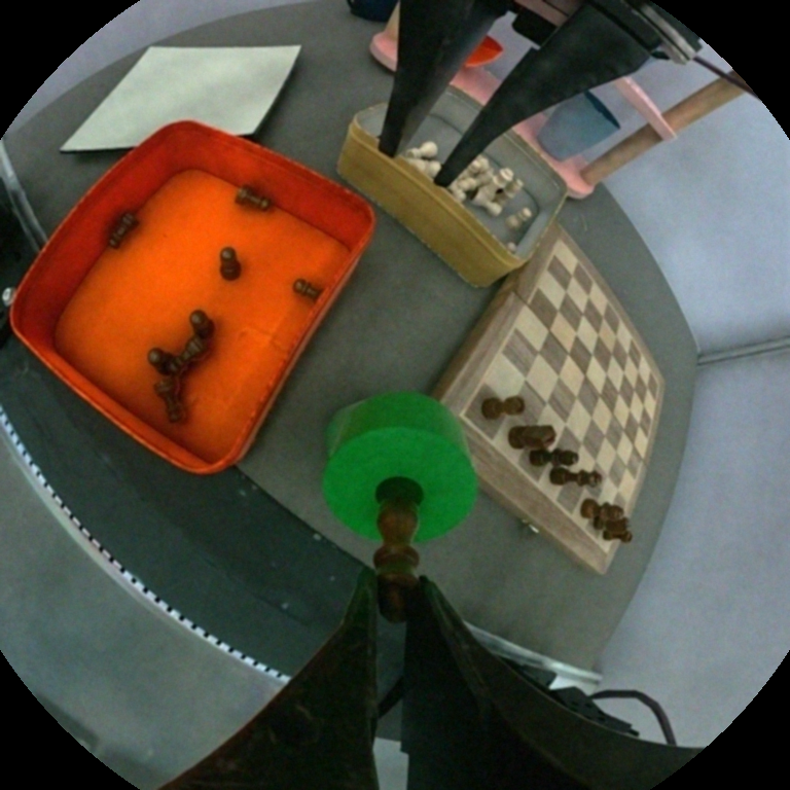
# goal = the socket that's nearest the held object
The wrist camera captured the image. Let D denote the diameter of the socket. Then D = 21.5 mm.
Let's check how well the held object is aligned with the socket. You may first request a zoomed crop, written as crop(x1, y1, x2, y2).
crop(280, 430, 530, 680)
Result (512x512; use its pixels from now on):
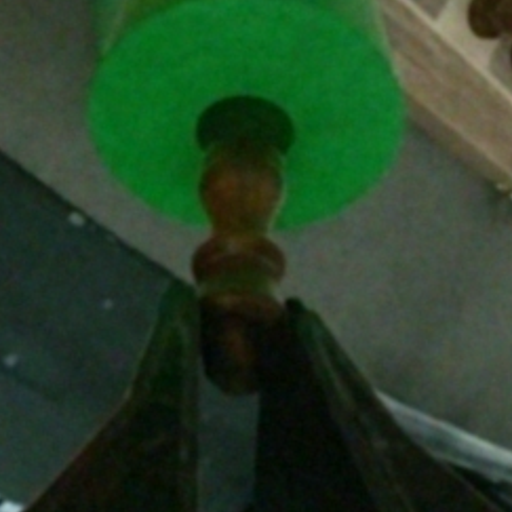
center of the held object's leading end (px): (242, 168)
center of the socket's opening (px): (244, 133)
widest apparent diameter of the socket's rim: 100 px
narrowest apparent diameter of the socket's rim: 73 px
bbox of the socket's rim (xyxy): [195, 95, 295, 169]
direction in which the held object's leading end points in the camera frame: [0.03, -0.30, 0.95]
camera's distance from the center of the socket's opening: 14.5 cm

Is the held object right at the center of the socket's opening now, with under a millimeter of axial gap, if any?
no
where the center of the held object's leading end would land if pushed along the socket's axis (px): (243, 152)
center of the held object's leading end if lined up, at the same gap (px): (244, 149)

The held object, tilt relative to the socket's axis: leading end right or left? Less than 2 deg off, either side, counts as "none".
none

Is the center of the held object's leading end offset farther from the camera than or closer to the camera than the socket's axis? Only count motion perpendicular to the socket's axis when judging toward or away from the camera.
farther

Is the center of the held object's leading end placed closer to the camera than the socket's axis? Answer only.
no

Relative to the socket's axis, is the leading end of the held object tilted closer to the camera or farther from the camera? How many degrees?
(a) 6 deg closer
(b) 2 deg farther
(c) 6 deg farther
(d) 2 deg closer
c
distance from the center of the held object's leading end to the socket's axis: 5 mm
